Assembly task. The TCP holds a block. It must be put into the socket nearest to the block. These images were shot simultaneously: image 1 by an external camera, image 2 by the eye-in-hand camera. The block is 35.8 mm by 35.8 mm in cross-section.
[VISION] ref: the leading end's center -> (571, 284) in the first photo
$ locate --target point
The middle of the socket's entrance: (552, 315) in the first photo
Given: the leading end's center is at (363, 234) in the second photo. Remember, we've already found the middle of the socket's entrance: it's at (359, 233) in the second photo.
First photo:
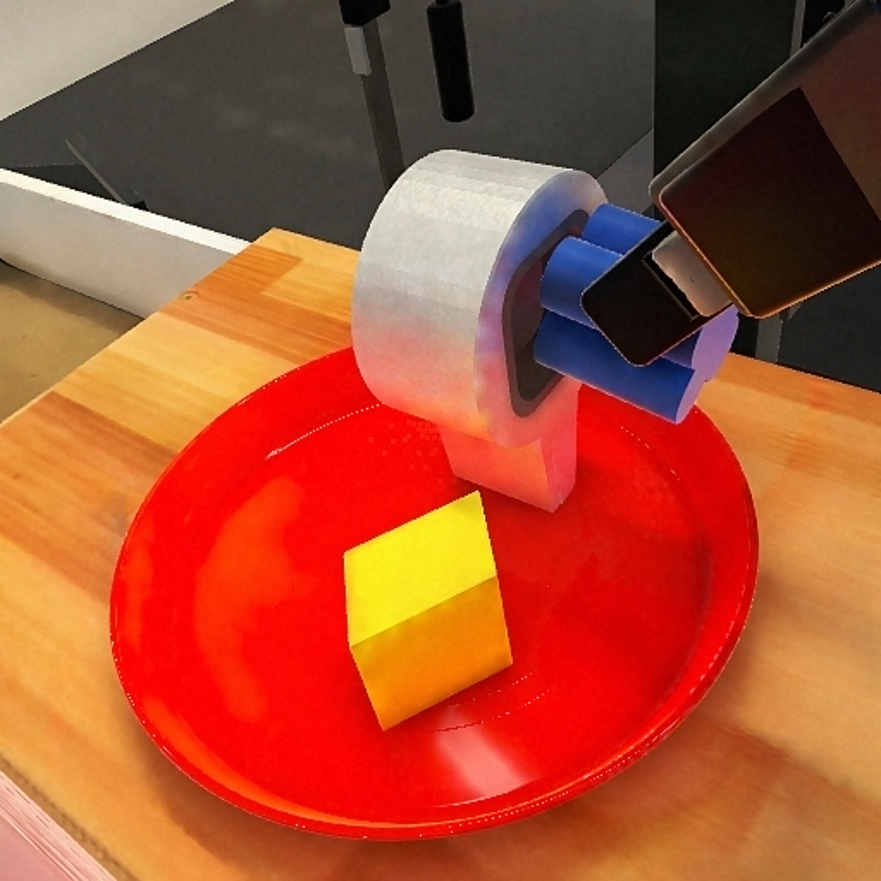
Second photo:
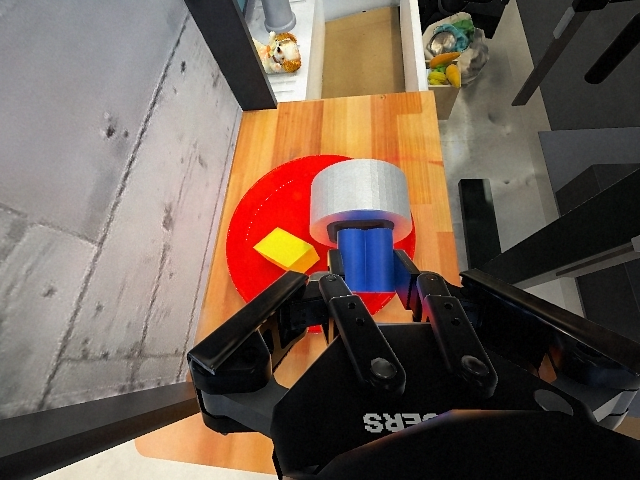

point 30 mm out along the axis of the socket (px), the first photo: (660, 342)
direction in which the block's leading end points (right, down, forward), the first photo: [-0.82, -0.42, 0.39]
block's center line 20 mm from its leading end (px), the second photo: (364, 263)
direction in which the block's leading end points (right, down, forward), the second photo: [0.01, -0.98, 0.20]
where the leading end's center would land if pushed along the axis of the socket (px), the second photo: (363, 228)
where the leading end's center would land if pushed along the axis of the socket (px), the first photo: (555, 280)
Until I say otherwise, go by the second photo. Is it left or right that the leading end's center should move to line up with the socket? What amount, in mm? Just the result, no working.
2.9 mm left
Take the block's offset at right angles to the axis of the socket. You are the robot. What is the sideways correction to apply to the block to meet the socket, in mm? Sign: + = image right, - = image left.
-2.9 mm
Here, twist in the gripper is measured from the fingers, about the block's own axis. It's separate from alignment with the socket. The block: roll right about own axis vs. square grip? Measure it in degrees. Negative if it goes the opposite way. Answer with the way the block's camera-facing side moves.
-6
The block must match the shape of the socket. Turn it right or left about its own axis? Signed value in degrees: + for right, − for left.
-1
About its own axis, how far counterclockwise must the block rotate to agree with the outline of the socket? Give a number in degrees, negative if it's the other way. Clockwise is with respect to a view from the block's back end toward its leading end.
1
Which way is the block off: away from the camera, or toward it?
toward
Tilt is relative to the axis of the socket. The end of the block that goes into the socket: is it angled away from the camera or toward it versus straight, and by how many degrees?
Toward the camera, 9°
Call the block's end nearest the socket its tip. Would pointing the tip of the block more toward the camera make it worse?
Yes
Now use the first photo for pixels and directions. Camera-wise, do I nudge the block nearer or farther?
farther
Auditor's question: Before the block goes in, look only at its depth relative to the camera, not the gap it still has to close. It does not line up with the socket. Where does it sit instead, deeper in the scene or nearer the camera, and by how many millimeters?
Nearer the camera, 3.7 mm
